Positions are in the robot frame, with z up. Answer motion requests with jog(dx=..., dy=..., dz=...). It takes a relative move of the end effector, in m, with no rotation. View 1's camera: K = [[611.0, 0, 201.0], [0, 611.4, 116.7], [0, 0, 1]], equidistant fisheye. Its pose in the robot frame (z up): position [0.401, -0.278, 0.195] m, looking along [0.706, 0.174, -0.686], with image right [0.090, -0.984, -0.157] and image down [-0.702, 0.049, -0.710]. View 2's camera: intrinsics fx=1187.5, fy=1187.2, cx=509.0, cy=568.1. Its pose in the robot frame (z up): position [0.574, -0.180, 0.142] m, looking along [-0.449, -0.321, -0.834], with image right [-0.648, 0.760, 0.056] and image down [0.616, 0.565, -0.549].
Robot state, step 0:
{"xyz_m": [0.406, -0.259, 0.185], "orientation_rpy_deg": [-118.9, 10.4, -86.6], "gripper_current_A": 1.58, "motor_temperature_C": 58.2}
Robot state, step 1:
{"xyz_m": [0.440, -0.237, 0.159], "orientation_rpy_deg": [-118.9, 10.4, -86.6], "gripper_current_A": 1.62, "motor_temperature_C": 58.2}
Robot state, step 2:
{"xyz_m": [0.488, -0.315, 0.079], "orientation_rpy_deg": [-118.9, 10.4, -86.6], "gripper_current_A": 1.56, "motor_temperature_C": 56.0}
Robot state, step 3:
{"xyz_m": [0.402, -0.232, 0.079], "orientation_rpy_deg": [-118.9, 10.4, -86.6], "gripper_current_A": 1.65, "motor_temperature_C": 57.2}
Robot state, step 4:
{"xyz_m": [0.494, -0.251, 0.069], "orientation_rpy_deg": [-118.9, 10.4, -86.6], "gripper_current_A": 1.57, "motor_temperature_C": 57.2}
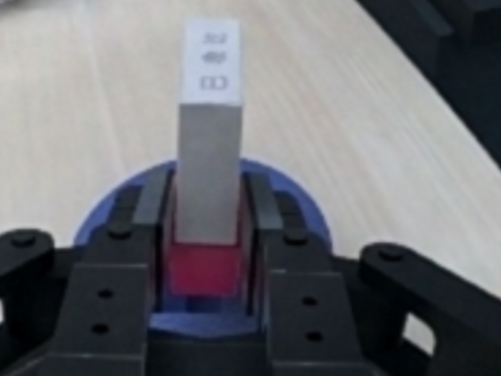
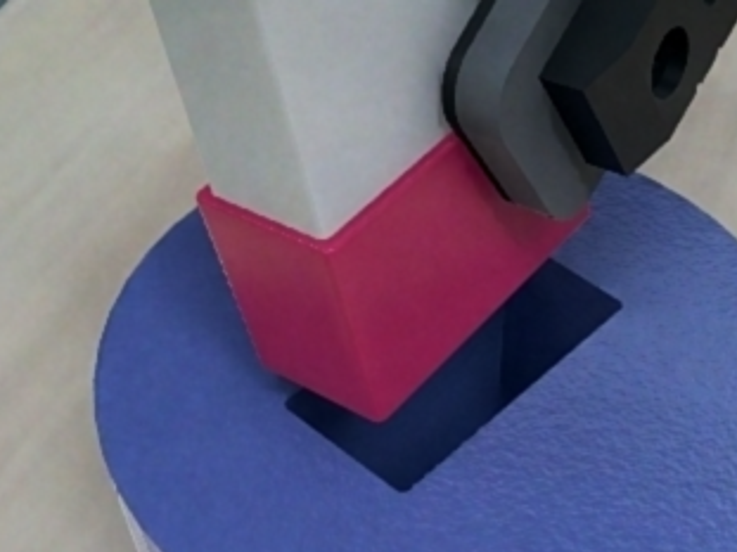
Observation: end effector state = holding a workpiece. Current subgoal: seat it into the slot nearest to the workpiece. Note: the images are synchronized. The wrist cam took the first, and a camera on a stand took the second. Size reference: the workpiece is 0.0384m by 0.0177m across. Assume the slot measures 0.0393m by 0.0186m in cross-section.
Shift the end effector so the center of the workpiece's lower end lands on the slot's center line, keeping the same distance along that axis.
jog(dx=0.000, dy=0.004, dz=0.000)
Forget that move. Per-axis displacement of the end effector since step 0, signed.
[0.088, 0.008, -0.116]
